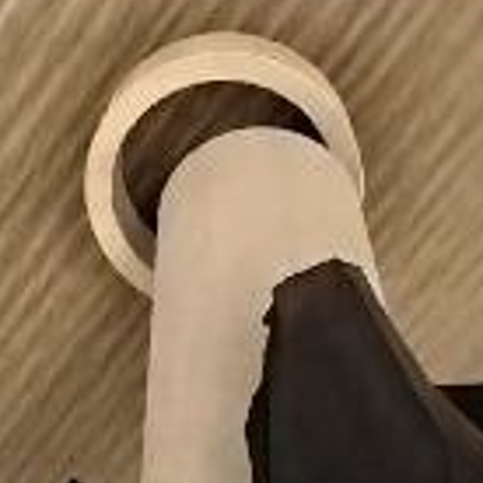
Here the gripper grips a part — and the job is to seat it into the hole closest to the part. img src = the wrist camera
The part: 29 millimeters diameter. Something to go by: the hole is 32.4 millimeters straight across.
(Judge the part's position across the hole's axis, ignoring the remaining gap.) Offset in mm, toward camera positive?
-3.1 mm

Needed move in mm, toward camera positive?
3.1 mm

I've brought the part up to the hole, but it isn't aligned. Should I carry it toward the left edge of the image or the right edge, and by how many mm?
The left edge, 5.2 mm

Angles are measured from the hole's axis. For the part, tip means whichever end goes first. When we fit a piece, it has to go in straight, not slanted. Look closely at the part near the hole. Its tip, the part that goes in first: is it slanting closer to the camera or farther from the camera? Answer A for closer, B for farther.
A

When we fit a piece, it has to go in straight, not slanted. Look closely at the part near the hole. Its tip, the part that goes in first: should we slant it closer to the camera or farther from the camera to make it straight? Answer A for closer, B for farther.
B

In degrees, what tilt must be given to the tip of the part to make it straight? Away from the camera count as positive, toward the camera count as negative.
+9°
